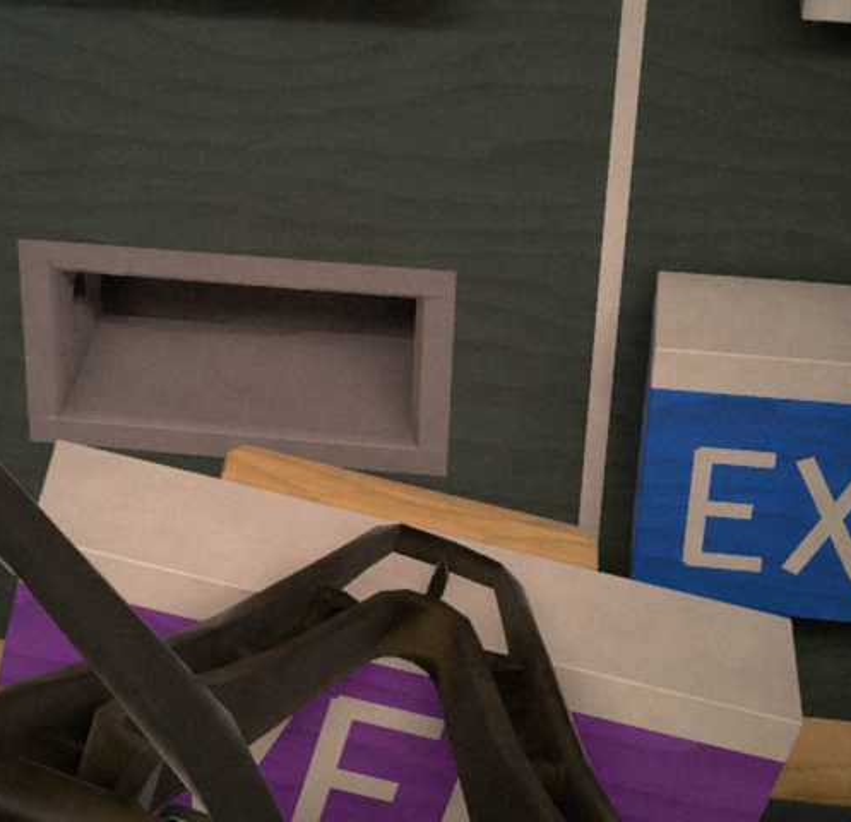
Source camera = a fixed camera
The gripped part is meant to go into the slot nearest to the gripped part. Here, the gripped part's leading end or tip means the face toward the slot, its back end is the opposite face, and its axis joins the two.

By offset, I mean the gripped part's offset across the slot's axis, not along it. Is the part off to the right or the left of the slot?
It's off to the right.

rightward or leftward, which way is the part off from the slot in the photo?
rightward

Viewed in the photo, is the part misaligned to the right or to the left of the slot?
Right

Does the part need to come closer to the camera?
Yes.

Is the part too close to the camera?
No.

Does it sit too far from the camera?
Yes.

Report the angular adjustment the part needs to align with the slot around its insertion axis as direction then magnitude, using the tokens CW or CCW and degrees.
CCW 13

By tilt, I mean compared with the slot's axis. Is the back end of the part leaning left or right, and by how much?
Right, 3°

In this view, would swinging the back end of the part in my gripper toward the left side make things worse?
No

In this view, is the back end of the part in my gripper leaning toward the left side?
No
